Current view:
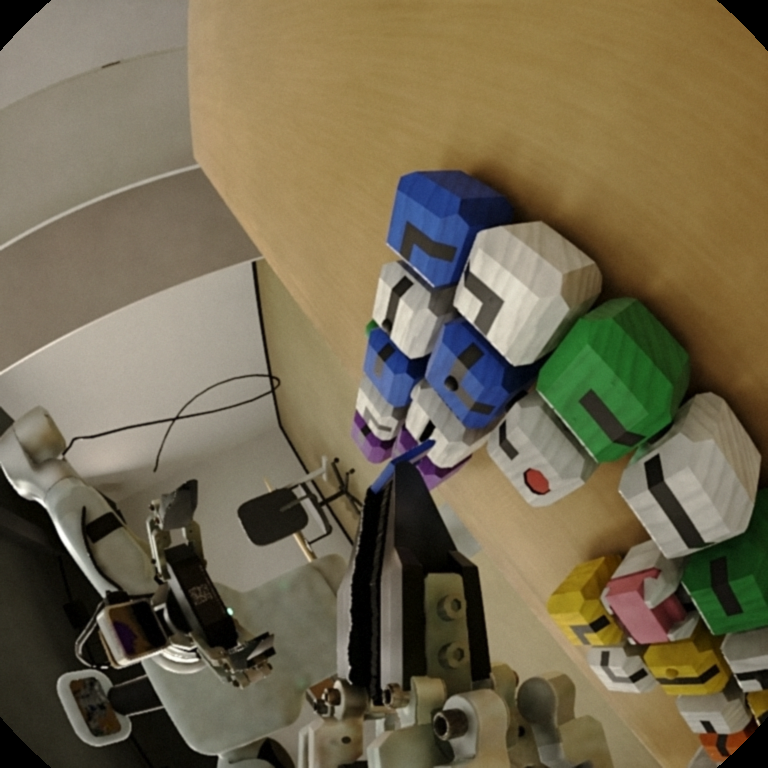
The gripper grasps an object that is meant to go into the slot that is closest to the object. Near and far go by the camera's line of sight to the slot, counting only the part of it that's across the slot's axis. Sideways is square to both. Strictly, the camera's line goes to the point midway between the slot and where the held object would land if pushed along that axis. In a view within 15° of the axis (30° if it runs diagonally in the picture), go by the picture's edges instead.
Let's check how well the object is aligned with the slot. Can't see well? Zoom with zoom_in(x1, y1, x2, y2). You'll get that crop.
zoom_in(330, 380, 480, 530)
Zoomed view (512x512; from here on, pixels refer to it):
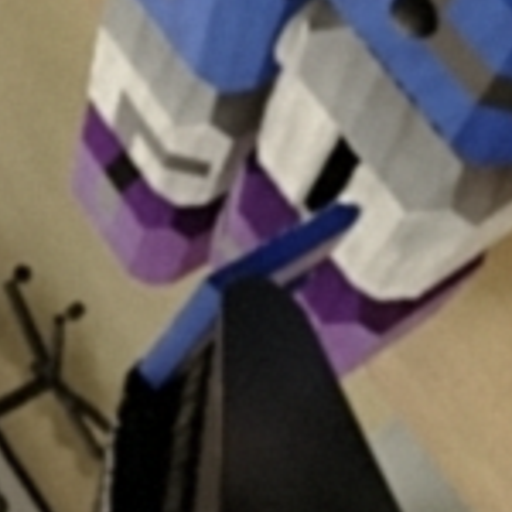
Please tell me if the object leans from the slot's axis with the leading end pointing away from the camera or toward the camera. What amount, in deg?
away, 19 deg
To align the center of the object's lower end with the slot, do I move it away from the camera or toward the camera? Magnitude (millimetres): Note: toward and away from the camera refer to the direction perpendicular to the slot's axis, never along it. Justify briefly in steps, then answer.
Leading end at (327, 246), slot at (327, 183)
Gap along the axis ≈ 6.5 mm
Pushed straight in, it lands at (375, 217)
Its miss has a component of 23.8 px toward the camera
Scale that way ≈ 4.53 px/mm
Offset = 23.8 / 4.53 = 5.3 mm
Answer: away, 5.3 mm
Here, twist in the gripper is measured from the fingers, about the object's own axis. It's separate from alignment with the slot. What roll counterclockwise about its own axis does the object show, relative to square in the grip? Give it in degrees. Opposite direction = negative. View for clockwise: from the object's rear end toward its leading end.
+1
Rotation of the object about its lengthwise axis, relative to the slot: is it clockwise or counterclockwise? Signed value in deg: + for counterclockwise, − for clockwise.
+2
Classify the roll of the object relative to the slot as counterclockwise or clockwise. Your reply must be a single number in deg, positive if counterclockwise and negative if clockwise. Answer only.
+2
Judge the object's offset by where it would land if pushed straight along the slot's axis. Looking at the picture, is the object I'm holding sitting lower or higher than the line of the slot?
lower
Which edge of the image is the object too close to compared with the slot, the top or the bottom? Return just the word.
bottom
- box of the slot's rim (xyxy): [298, 134, 357, 226]
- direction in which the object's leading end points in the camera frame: [0.68, -0.23, 0.70]
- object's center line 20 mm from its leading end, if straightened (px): (166, 344)
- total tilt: 19 deg
